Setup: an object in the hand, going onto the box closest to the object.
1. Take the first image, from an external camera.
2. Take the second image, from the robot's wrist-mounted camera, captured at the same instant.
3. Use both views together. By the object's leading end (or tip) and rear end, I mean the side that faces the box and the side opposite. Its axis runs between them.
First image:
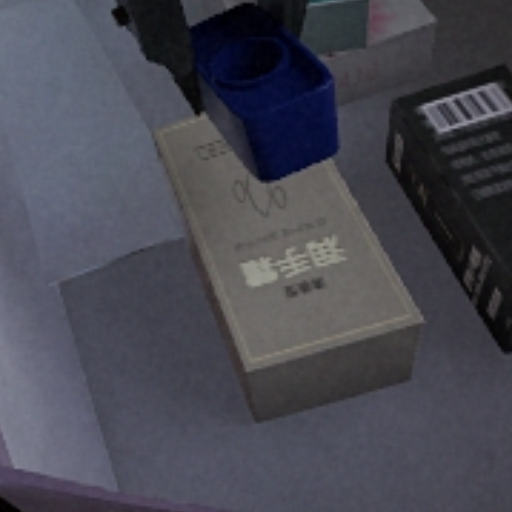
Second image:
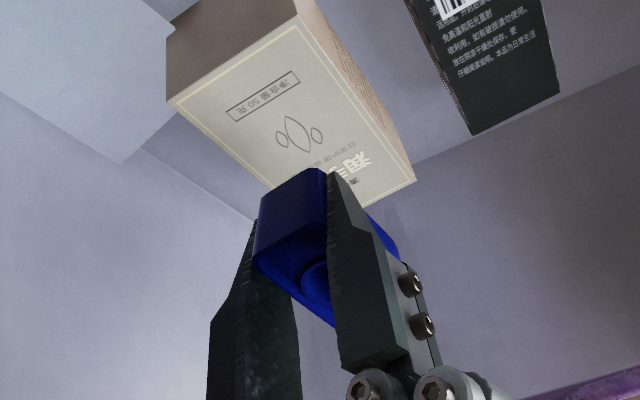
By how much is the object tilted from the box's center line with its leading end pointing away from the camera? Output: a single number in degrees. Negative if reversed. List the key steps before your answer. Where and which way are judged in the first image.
Leading end at (264, 125)
20 mm back along its center line: (250, 69)
If it were straight, that would be at (259, 77)
The difference has a component of 10.7 px further from the camera
At about 2.85 px/mm, that's 10.7 / 2.85 = 3.8 mm
Its rear end leans asin(3.8 / 20) = 11° that way, so its leading end points nearer to the camera
So: -11
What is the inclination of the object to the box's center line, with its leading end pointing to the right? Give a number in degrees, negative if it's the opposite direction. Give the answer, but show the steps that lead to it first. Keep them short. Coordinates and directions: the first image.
Leading end at (264, 125)
20 mm back along its center line: (250, 69)
If it were straight, that would be at (259, 77)
The difference has a component of 8.3 px to the left
At about 4.04 px/mm, that's 8.3 / 4.04 = 2.1 mm
Its rear end leans asin(2.1 / 20) = 6° that way, so its leading end points to the right
So: 6
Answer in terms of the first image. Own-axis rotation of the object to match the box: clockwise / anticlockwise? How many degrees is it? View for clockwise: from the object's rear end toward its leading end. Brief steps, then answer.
Across its leading end, its midline runs from (225, 142) to (303, 107)
Matched to the box, that would run from (223, 139) to (305, 110)
So it's rolled about 6° anticlockwise
So: clockwise, 6°
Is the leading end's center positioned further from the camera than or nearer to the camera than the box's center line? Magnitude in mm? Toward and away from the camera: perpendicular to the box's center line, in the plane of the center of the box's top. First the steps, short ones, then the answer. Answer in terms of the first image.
The first image: leading end at (264, 125), box at (268, 210)
The second image: leading end at (331, 223), box at (310, 147)
Let g be the gap along the axis, d the offset away from the first image's camera, and s the offset to the right in the first image
s ≈ 0.9 mm
In the first image it looks 23.9 mm out along the axis: 0.53 g + 0.85 d = 23.9
In the second image it looks 24.3 mm out along the axis: 0.72 g - 0.7 d - 0.06 s = 24.3
Solving: g = 38.1 mm, d = 4.4 mm
So: further, 4.4 mm
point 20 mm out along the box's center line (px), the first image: (265, 174)
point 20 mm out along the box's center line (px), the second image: (320, 189)
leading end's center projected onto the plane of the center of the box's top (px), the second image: (310, 139)
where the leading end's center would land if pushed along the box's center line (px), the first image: (270, 199)
